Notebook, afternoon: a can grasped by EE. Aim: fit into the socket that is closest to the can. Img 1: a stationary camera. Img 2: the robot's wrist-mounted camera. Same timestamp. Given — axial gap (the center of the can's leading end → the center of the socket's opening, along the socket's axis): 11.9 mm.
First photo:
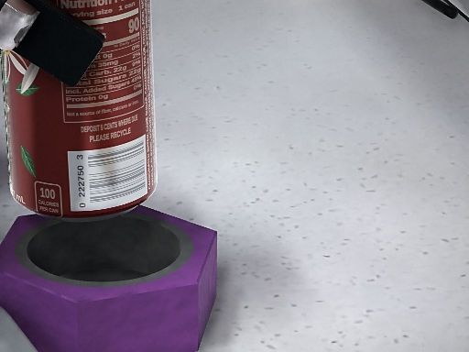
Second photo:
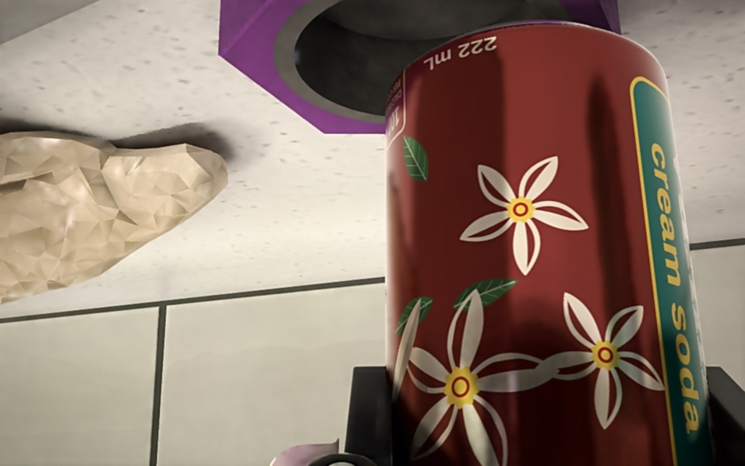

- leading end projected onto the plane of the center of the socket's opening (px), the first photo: (85, 225)
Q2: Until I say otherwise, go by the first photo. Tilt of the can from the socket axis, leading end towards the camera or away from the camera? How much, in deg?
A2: 1° away
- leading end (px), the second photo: (520, 82)
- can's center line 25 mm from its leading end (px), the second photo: (527, 191)
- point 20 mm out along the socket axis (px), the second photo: (427, 139)
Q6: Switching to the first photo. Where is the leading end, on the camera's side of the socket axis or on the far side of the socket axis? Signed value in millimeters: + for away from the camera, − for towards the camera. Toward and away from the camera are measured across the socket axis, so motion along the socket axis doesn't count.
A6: 20.9
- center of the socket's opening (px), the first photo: (104, 247)
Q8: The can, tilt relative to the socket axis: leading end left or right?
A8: right
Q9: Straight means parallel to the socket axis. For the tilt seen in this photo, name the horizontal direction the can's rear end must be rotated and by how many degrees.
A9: Right, 2°
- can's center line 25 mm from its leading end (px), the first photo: (81, 138)
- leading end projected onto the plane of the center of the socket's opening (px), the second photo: (516, 32)
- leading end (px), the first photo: (84, 197)
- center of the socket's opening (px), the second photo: (424, 59)
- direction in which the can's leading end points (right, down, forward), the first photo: [0.02, 0.91, 0.41]
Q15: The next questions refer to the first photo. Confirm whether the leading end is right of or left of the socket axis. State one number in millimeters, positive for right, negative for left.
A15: -7.2
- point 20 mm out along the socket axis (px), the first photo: (103, 199)
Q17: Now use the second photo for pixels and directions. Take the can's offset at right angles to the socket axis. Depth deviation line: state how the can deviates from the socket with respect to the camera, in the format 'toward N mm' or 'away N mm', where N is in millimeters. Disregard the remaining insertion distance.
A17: toward 7.8 mm
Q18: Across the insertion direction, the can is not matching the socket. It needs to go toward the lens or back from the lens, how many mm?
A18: Back from the lens, 7.8 mm.
